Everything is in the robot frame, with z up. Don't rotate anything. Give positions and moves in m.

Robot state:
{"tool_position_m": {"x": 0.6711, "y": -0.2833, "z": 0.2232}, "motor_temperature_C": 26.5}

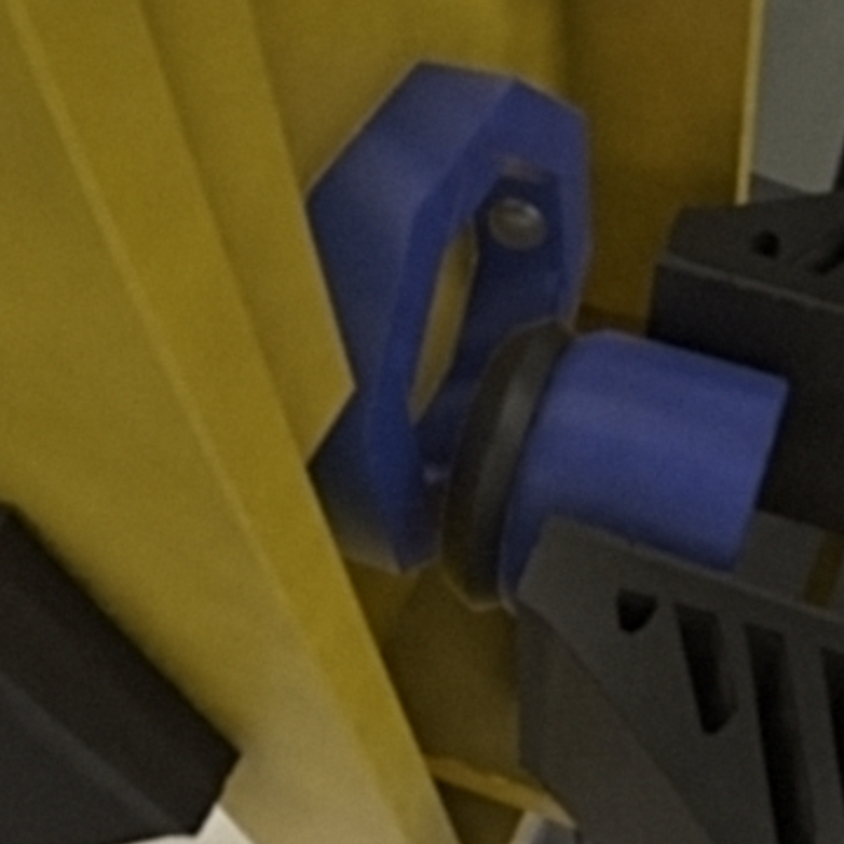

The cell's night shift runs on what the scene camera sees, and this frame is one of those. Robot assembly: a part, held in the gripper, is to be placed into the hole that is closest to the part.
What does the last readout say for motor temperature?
26.5 C
